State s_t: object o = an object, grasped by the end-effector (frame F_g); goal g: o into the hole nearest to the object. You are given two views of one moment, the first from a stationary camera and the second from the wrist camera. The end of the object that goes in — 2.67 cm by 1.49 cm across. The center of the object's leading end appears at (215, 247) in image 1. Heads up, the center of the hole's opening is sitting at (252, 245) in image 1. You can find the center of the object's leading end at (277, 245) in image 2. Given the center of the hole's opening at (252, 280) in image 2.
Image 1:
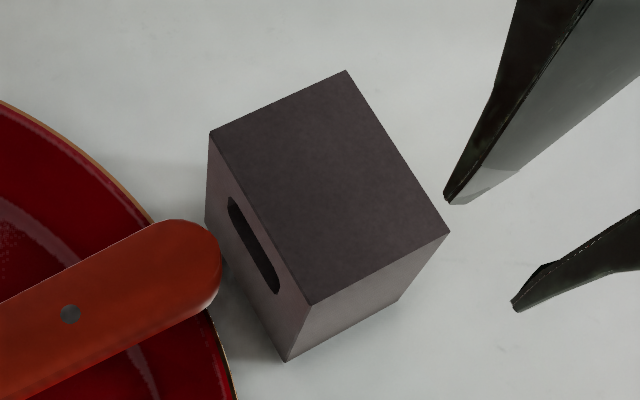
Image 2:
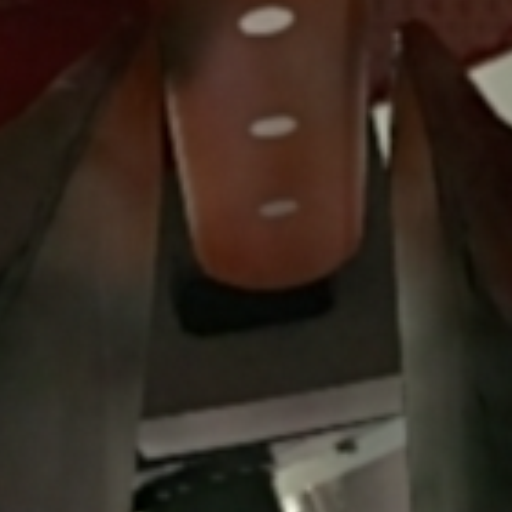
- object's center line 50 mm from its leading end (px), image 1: (47, 333)
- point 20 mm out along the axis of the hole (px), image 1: (188, 278)
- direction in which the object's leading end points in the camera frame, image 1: [0.85, -0.44, 0.30]
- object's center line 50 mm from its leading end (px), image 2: (269, 138)
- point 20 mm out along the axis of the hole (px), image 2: (248, 247)
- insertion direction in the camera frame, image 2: [-0.01, 0.49, 0.87]
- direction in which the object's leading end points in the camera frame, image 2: [0.00, 0.49, 0.87]
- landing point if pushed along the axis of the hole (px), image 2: (278, 259)
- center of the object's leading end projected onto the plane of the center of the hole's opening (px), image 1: (243, 234)

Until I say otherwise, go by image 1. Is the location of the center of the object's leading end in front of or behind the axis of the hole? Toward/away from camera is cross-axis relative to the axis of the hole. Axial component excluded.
behind

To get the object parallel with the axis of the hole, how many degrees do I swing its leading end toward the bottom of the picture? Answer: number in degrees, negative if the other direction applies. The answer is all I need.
1

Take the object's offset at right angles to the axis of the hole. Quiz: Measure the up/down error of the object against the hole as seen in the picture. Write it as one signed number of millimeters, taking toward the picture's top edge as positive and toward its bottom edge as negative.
+4.1 mm

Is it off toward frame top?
Yes

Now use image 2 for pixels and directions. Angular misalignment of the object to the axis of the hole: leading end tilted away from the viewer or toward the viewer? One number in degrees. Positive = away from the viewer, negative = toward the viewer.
0
